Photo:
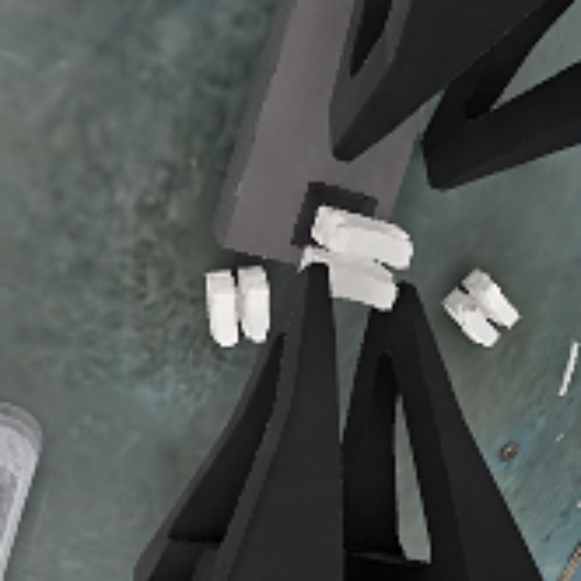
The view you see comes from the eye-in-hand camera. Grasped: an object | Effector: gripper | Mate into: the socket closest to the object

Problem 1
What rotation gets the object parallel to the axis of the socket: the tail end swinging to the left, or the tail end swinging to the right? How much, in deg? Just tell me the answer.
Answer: 0.7 degrees right
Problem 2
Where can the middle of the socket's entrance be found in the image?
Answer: [335, 221]
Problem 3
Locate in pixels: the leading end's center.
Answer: [346, 249]
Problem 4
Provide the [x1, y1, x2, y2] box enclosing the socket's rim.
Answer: [289, 179, 379, 261]
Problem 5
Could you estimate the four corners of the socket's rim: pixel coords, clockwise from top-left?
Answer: [310, 179], [379, 198], [358, 261], [289, 244]
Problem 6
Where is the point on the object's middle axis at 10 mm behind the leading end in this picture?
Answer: [361, 264]
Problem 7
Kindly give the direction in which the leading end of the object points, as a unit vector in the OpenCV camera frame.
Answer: [-0.19, -0.25, 0.95]
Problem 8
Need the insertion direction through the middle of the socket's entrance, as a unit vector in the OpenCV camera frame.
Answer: [-0.20, -0.23, 0.95]
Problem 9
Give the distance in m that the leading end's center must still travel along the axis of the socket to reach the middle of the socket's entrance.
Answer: 0.0288 m
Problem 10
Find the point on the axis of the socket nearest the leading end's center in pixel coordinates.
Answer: [373, 251]
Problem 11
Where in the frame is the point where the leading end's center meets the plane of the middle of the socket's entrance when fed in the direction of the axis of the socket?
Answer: [311, 219]
